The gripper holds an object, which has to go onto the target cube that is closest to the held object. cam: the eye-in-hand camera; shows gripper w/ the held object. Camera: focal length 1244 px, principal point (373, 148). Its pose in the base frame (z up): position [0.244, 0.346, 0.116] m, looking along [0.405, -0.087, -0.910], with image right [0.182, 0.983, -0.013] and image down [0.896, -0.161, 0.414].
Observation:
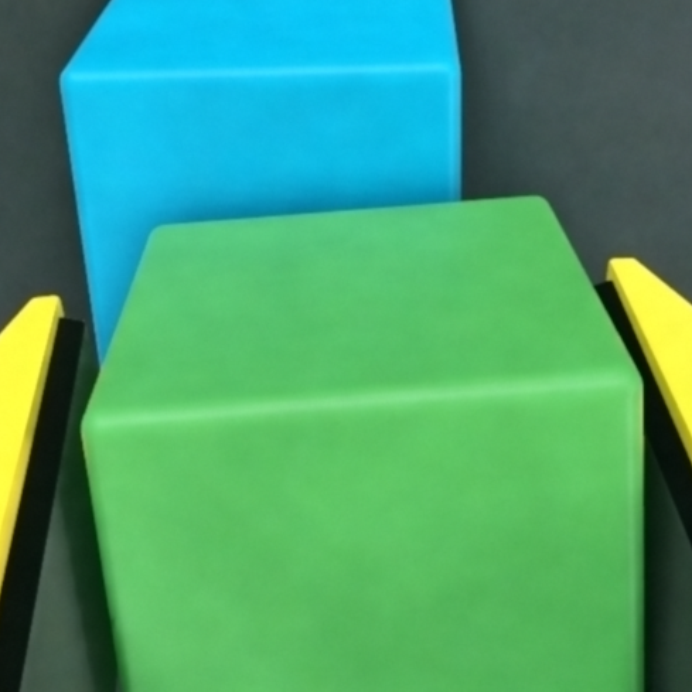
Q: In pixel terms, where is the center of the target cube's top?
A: (269, 246)

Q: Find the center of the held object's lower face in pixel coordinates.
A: (362, 385)

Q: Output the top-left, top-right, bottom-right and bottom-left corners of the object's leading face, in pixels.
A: (148, 221), (547, 190), (556, 534), (192, 564)

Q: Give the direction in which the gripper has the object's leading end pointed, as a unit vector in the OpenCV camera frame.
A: [-0.04, -0.29, 0.96]

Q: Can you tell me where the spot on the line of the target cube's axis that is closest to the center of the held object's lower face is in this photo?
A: (264, 274)

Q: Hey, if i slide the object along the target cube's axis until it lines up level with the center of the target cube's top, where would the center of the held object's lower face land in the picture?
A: (363, 354)

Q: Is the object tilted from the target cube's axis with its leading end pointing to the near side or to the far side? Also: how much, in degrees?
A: Far side, 7.9 degrees

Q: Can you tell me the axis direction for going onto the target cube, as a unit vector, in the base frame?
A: [0.00, 0.00, -1.00]

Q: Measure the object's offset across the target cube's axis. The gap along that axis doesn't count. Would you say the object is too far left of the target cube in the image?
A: No

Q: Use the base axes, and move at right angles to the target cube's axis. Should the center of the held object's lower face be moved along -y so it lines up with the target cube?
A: Yes

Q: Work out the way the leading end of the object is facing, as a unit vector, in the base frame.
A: [0.12, -0.08, -0.99]

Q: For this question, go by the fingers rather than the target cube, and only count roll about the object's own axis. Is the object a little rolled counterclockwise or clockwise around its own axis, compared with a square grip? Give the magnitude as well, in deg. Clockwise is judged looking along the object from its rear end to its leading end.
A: Counterclockwise, 1.3 degrees

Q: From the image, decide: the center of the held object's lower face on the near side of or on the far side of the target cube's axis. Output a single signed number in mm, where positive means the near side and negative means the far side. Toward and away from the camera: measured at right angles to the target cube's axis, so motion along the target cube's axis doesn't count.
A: -9

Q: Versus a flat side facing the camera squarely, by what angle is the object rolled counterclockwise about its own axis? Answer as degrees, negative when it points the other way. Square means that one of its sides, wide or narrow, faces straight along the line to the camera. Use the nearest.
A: 0.2

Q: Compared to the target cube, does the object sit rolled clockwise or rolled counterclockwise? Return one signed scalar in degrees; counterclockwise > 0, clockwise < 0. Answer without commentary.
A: 2.2

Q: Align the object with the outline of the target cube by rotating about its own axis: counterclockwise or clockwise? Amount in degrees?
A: Clockwise, 2.2 degrees

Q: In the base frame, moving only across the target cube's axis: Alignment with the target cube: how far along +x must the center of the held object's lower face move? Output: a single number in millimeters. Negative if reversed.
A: -11
